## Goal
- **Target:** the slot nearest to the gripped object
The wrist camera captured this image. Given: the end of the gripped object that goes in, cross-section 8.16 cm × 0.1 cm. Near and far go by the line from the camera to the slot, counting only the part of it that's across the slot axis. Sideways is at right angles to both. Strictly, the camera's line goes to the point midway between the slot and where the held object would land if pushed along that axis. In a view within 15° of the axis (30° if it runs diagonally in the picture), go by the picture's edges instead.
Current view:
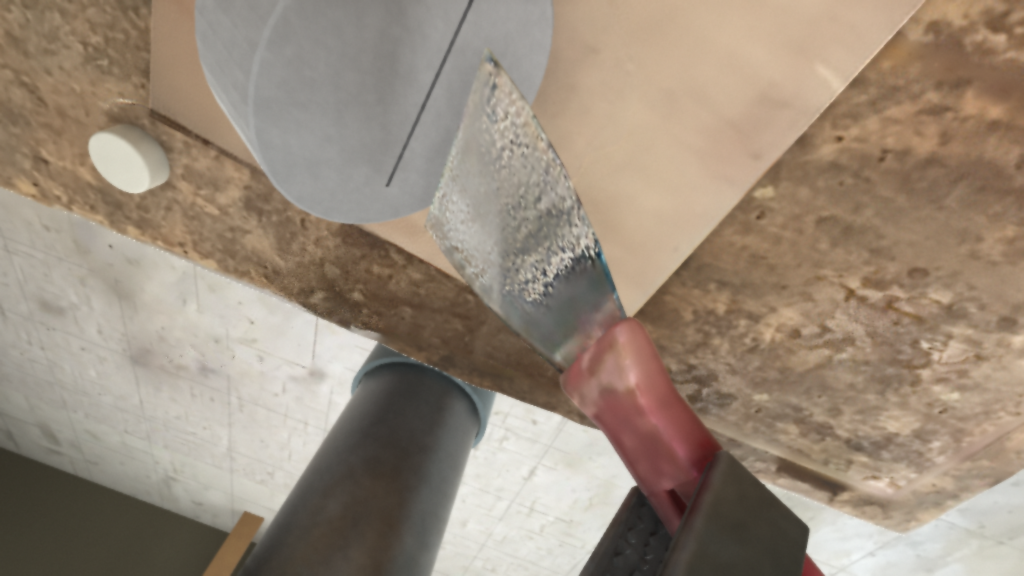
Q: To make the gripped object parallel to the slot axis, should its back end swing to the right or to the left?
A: right
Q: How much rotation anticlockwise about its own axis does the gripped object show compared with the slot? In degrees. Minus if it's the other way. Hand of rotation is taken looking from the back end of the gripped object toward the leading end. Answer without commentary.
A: 14
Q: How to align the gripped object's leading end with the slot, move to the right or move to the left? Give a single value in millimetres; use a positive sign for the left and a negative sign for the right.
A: -5.8
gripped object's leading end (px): [450, 153]
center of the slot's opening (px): [425, 101]
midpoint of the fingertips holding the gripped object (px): [708, 507]
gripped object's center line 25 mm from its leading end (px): [486, 202]
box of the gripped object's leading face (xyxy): [425, 47, 486, 226]
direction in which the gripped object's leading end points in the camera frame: [-0.54, -0.78, 0.32]
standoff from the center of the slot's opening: 25.0 mm
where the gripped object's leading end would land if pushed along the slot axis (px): [413, 111]
